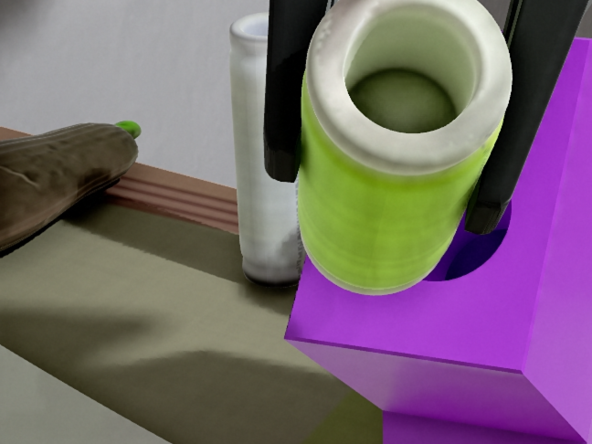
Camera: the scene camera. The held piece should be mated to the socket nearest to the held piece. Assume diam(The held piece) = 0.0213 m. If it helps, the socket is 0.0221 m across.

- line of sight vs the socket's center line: 26°
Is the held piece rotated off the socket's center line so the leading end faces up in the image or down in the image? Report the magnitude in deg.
up, 5°
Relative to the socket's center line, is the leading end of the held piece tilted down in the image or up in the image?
up
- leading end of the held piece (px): (375, 224)
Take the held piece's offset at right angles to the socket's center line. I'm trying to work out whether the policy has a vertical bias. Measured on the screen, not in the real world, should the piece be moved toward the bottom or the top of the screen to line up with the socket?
Top
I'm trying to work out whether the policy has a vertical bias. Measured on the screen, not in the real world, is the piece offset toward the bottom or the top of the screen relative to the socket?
Bottom
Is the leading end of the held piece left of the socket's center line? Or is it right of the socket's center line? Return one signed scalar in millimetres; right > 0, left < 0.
-2.3
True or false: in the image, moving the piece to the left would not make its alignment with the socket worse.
False
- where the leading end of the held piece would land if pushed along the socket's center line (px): (425, 278)
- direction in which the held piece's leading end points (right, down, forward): [-0.18, 0.31, 0.93]
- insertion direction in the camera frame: [0.19, 0.40, 0.90]
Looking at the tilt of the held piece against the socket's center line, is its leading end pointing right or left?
left
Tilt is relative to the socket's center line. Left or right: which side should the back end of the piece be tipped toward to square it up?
Left
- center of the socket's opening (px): (442, 213)
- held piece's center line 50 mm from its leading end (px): (400, 113)
